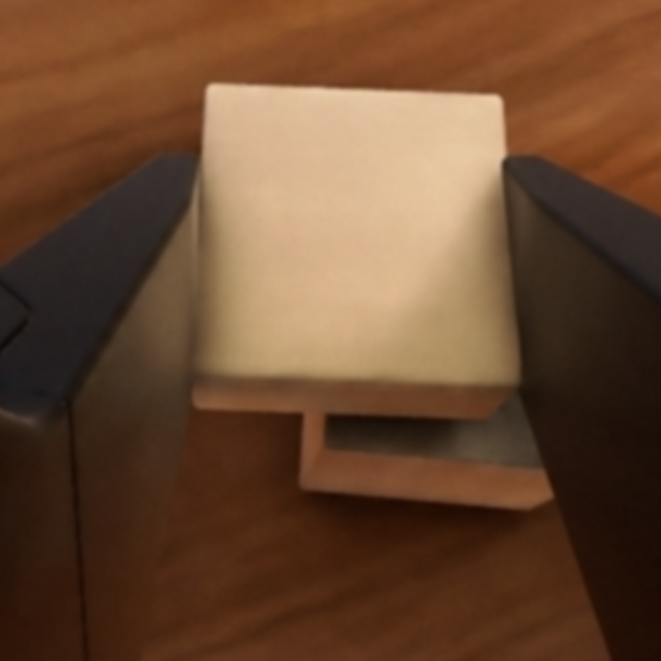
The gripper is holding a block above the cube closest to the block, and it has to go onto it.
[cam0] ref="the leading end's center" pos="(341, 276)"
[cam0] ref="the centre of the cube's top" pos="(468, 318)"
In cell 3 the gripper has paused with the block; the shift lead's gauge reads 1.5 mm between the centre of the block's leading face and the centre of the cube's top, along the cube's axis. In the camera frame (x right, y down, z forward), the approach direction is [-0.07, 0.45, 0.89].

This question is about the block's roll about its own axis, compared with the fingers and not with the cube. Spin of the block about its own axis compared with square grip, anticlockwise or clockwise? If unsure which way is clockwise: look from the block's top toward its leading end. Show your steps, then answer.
Across its leading end, its midline runs from (201, 270) to (481, 281)
Square in the fingers, that would run from (201, 275) to (480, 276)
So it's rolled about 2° clockwise
=> clockwise
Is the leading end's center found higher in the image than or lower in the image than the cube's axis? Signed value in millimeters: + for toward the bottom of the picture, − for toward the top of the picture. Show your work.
Leading end at (341, 276), cube at (468, 318)
Gap along the axis ≈ 1.5 mm
Pushed straight on, it lands at (339, 280)
Its miss has a component of 35.8 px toward the top of the picture
Scale that way ≈ 9.39 px/mm
Offset = 35.8 / 9.39 = 3.8 mm
=> -3.8
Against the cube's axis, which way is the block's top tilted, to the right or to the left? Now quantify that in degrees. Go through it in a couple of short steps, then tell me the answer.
Leading end at (341, 276)
10 mm back along its center line: (349, 244)
If it were straight, that would be at (355, 244)
The difference has a component of 5.9 px to the left
At about 10.38 px/mm, that's 5.9 / 10.38 = 0.6 mm
Its top leans asin(0.6 / 10) = 3° that way, so its leading end points to the right
=> left, 3°
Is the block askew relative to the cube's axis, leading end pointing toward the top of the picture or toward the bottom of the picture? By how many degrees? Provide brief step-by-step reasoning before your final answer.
Leading end at (341, 276)
10 mm back along its center line: (349, 244)
If it were straight, that would be at (355, 244)
The difference has a component of 0.1 px toward the bottom of the picture
At about 10.01 px/mm, that's 0.1 / 10.01 = 0.0 mm
Its top leans asin(0.0 / 10) = 0° that way
=> 0°
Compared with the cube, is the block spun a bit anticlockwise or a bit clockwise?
anticlockwise
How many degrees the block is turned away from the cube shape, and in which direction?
3° counterclockwise
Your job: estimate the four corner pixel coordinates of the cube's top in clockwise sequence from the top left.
(339, 173), (599, 202), (611, 480), (321, 447)
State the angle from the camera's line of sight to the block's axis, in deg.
18°
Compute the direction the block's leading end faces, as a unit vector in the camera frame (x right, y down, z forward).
[-0.01, 0.45, 0.89]
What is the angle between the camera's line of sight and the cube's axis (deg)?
21°
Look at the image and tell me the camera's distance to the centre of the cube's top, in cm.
12.2 cm
